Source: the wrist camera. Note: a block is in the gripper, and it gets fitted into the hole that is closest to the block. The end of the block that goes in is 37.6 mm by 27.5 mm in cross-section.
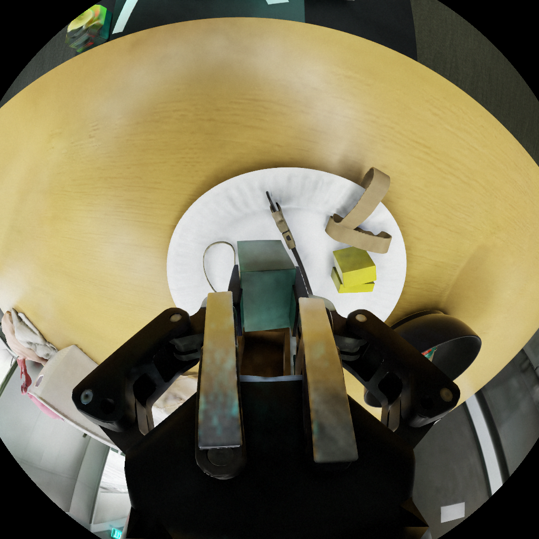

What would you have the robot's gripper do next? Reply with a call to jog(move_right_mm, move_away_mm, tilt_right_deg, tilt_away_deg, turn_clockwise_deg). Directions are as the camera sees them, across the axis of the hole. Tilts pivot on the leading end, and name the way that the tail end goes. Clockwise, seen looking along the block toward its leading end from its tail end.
jog(-0.8, -22.4, 0, -4, 12)
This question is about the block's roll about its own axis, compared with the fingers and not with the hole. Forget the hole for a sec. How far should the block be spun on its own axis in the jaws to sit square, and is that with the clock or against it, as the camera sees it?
8 degrees with the clock
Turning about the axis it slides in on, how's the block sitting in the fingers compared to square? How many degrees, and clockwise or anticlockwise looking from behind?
8 degrees anticlockwise
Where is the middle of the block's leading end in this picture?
(263, 310)
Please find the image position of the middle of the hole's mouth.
(262, 354)
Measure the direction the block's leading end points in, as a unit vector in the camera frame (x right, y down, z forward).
[-0.02, 0.87, 0.49]
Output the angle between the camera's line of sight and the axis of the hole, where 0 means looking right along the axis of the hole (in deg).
34
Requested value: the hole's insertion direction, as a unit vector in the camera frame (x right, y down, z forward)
[-0.02, 0.83, 0.56]
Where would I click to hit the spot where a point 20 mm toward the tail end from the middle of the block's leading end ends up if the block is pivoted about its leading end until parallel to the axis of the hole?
(262, 285)
